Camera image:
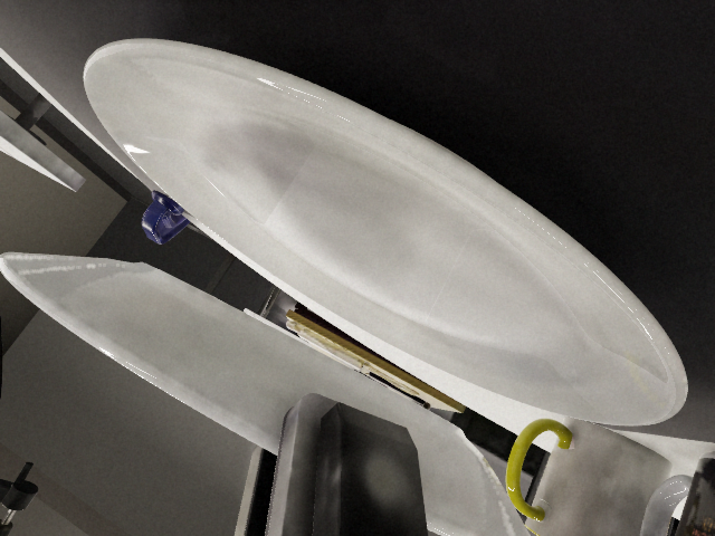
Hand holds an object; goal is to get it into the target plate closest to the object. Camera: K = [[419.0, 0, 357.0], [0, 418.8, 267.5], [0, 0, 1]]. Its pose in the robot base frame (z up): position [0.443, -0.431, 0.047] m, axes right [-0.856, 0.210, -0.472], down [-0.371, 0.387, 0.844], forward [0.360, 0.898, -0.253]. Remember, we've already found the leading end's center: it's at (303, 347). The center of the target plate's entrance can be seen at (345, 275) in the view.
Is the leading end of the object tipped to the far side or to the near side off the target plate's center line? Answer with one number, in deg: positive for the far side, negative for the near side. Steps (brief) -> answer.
If it were straight, the object would be seen about 88° from end-on
It's seen about 89° from end-on
Its tail end leans 89 - 88 = 1° to the far side, so its leading end points to the near side
=> -1
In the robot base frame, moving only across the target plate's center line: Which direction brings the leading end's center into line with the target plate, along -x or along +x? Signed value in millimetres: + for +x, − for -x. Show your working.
Move right ≈ 0.5 mm, along [-0.92, 0.39, 0.00]
Move to the far side ≈ 17.0 mm, along [0.39, 0.92, 0.00]
x: 0.5 × -0.92 + 17.0 × 0.39 = 6.2 mm
=> 6.2
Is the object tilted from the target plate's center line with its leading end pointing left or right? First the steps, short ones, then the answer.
Leading end at (303, 347)
20 mm back along its center line: (277, 395)
If it were straight, that would be at (276, 395)
The difference has a component of 1.4 px right
At about 2.64 px/mm, that's 1.4 / 2.64 = 0.5 mm
Its tail end leans asin(0.5 / 20) = 1° that way, so its leading end points left
=> Left
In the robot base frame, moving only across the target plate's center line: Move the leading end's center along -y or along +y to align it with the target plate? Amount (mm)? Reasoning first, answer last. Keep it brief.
Move right ≈ 0.5 mm, along [-0.92, 0.39, 0.00]
Move to the far side ≈ 17.0 mm, along [0.39, 0.92, 0.00]
y: 0.5 × 0.39 + 17.0 × 0.92 = 15.8 mm
=> 15.8 mm +y
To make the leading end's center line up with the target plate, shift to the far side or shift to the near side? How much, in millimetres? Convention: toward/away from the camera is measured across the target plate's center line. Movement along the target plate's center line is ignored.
Unclear from this view: probably between 9.0 mm to the far side and 19.0 mm to the far side. I'd look again from closer, or from another side.
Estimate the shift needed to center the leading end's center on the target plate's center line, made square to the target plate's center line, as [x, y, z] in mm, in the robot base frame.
[6.2, 15.8, 0.0]
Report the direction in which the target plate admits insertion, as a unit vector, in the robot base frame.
[0.00, 0.00, -1.00]
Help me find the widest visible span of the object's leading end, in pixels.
371
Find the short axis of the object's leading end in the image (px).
7
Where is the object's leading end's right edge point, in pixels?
(453, 426)
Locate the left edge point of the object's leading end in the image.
(149, 267)
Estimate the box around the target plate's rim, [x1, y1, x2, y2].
[101, 69, 629, 396]
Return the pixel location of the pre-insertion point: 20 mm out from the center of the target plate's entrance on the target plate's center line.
(323, 313)
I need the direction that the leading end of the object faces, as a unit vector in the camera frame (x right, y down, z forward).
[0.45, -0.86, 0.24]
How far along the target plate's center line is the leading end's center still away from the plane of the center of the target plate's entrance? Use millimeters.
37.7 mm
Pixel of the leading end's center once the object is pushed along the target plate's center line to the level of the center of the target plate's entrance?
(349, 266)
